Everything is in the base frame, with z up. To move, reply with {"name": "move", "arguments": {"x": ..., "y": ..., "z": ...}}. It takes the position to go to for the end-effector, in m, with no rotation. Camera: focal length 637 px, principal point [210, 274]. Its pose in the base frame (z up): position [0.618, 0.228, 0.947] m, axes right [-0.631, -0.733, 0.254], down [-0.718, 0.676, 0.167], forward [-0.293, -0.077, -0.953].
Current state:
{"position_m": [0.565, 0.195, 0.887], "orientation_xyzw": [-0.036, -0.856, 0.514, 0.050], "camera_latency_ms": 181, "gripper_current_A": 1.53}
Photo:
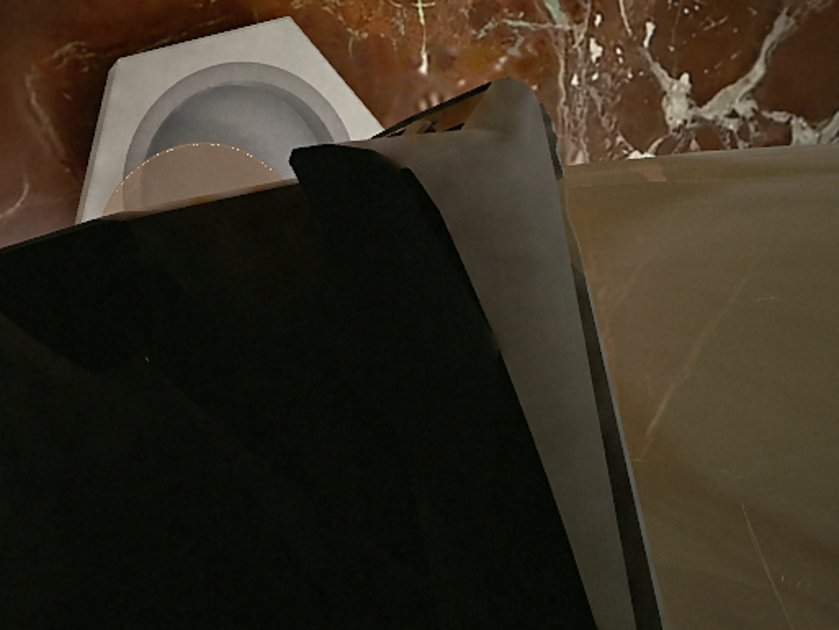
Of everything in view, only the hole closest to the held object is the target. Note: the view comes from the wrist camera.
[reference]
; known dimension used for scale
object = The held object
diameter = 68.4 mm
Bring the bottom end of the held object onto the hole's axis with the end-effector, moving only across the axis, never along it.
{"name": "move", "arguments": {"x": 0.569, "y": 0.171, "z": 0.887}}
